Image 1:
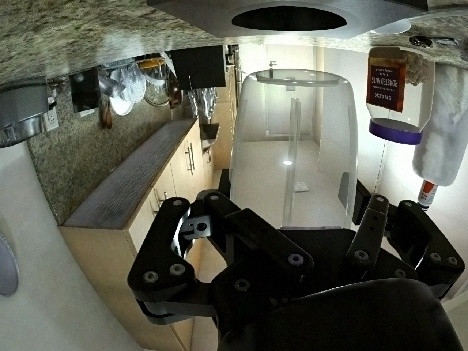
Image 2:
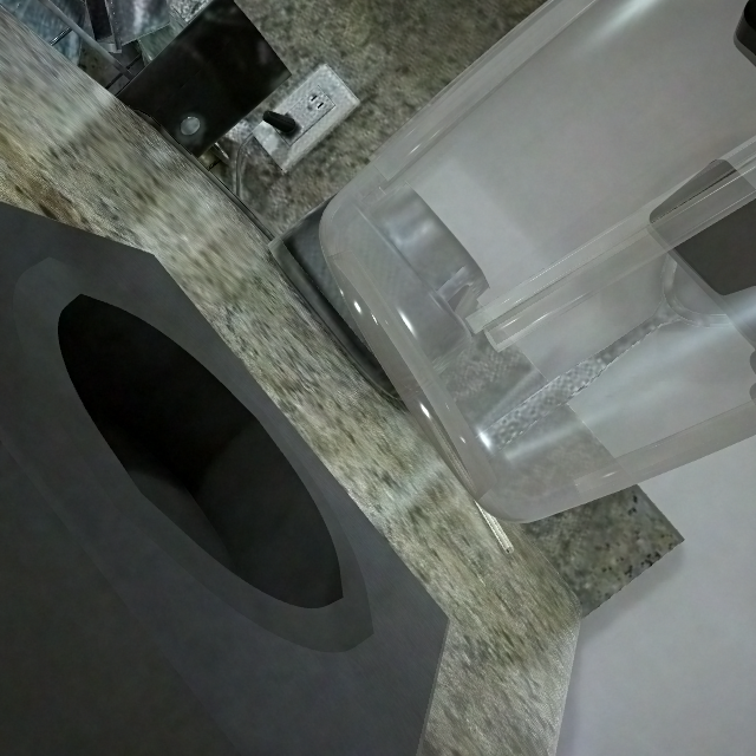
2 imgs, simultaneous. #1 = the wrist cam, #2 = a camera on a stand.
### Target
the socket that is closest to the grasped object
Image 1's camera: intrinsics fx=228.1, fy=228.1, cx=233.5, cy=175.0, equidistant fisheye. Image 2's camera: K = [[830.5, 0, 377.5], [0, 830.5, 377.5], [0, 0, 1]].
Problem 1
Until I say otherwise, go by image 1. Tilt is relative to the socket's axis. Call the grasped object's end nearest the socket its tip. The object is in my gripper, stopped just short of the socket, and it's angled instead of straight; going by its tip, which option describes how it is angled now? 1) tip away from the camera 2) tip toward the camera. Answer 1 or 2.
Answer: 1
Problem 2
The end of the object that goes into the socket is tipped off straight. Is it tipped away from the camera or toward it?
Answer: away
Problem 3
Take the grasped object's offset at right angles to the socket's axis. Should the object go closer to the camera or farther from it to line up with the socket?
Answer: Farther
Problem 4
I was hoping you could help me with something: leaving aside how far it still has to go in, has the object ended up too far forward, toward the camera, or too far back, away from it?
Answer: forward
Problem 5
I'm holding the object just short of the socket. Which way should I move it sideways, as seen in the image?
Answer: Left.
